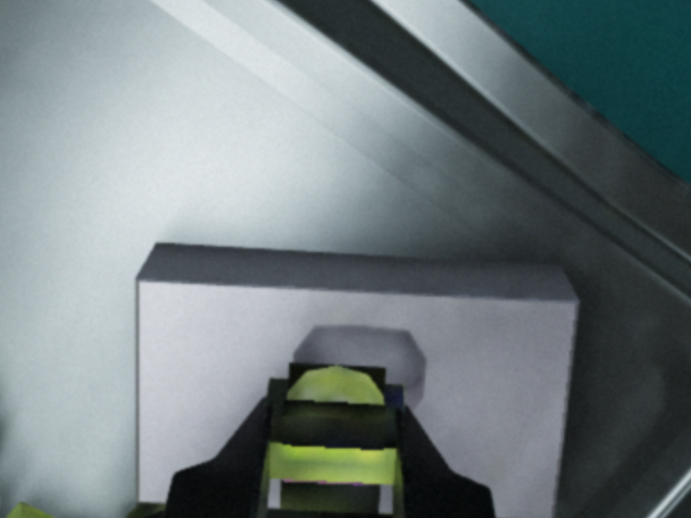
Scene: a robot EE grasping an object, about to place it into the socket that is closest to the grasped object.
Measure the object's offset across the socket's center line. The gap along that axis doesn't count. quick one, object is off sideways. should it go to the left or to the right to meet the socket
to the right

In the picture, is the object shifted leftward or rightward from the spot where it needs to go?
It's shifted leftward.

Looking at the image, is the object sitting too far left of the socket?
Yes

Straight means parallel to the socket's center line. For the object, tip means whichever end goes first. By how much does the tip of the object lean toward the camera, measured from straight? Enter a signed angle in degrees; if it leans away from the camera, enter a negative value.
10°

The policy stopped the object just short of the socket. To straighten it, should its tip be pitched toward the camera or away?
Its tip should be pitched away from the camera.
